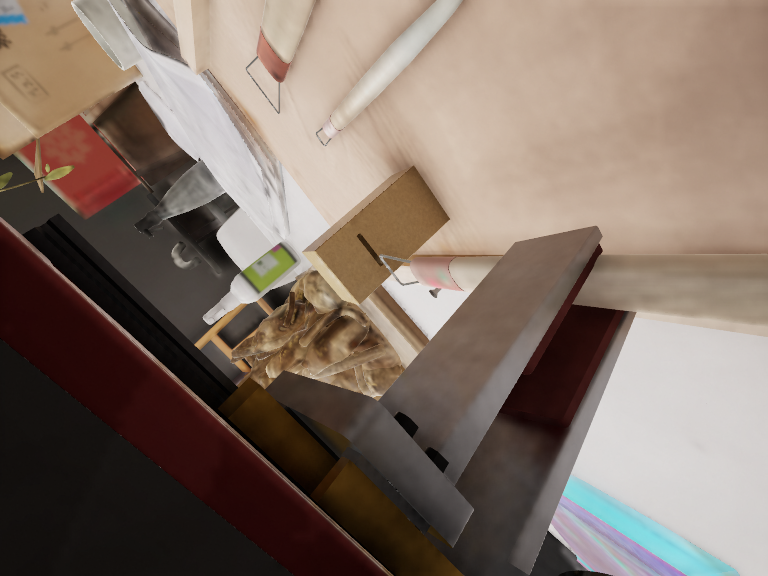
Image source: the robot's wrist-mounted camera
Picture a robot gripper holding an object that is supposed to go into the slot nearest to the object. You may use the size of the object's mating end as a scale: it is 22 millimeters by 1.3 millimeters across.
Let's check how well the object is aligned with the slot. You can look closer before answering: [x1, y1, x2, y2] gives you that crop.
[330, 160, 520, 350]
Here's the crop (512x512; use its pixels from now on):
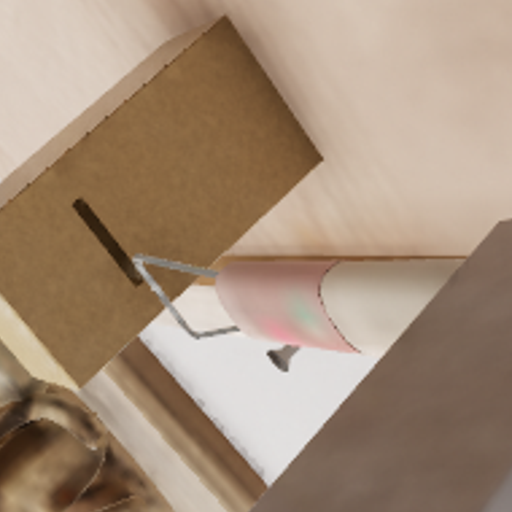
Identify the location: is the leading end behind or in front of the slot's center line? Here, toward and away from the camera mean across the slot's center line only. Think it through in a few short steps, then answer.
Leading end at (161, 296), slot at (109, 242)
Gap along the axis ≈ 22.1 mm
Pushed straight in, it lands at (120, 293)
Its miss has a component of 11.8 px away from the viewer
Scale that way ≈ 4.22 px/mm
Offset = 11.8 / 4.22 = 2.8 mm
Answer: Behind
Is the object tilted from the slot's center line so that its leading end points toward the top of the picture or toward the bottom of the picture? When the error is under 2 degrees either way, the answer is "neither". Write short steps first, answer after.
Leading end at (161, 296)
50 mm back along its center line: (294, 304)
If it were straight, that would be at (291, 306)
The difference has a component of 2.5 px toward the top of the picture
At about 6.3 px/mm, that's 2.5 / 6.3 = 0.4 mm
Its rear end leans asin(0.4 / 50) = 0° that way
Answer: neither
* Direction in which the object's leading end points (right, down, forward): [-0.41, -0.07, 0.91]
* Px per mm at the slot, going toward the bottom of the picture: 4.6
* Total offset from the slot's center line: 11.5 mm
